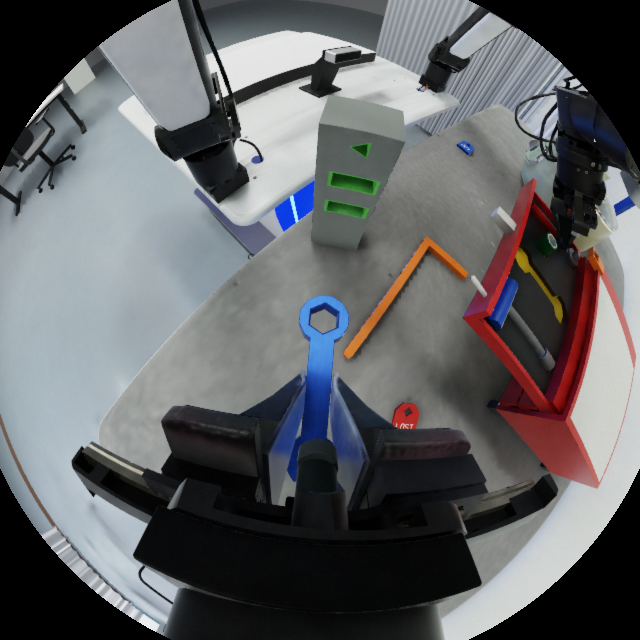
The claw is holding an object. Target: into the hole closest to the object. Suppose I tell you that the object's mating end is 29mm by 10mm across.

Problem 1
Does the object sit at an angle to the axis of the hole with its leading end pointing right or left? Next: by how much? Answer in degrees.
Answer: Left, 4.8°

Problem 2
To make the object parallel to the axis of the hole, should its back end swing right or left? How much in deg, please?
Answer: Left, 4.8°

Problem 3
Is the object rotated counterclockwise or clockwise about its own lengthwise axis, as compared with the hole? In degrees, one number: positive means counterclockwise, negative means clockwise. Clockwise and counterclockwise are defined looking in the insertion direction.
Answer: 1.6

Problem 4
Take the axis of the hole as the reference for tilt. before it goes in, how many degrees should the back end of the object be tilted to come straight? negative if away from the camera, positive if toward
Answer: -9.3°

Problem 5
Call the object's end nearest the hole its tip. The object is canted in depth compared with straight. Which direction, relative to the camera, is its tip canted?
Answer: Away from the camera
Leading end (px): [325, 298]
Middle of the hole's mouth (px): [353, 183]
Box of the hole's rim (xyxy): [330, 172, 376, 193]
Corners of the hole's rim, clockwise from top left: [332, 172], [376, 182], [372, 193], [330, 185]
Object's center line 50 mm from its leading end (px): [318, 379]
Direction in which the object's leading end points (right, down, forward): [0.09, -0.94, 0.33]
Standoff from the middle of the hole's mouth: 96.6 mm
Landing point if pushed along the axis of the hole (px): [345, 182]
